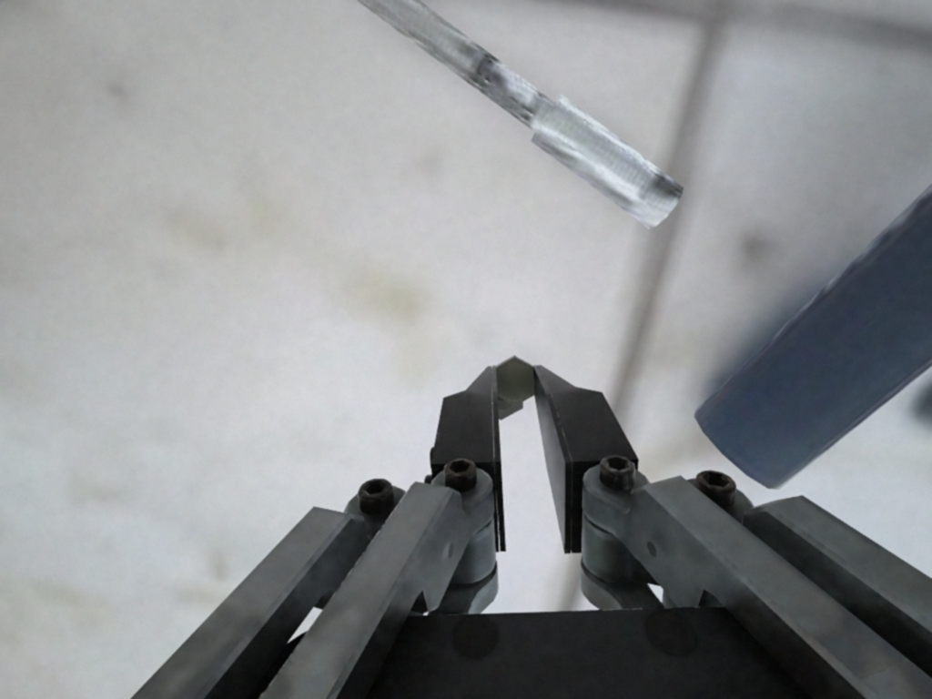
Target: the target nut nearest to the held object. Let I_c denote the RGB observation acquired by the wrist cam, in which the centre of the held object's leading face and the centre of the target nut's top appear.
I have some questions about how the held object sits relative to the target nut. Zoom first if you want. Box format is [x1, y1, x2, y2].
[420, 270, 590, 440]
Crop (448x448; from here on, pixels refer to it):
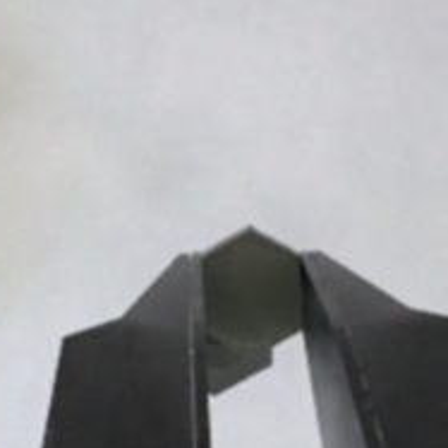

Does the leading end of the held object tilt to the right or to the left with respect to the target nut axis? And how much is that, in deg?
0 degrees

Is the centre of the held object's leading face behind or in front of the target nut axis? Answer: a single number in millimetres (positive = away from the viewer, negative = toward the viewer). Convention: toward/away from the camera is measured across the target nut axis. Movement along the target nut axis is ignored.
-6.6

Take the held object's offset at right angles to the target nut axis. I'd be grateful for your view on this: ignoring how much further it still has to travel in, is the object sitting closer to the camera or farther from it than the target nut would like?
closer

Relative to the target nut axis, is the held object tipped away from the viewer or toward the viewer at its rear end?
Toward

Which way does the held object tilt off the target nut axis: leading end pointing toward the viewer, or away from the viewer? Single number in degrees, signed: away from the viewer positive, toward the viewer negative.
+7

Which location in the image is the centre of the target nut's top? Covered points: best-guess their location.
(215, 337)

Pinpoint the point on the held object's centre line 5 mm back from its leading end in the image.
(251, 296)

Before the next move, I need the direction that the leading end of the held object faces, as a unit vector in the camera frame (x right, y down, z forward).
[0.05, -0.15, 0.99]

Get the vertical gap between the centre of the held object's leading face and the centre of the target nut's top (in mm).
3.0

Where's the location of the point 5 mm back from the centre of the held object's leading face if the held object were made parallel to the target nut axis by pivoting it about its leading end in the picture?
(252, 302)

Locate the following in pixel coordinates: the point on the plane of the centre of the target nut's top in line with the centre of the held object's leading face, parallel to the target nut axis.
(247, 278)

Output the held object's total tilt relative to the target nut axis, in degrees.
7
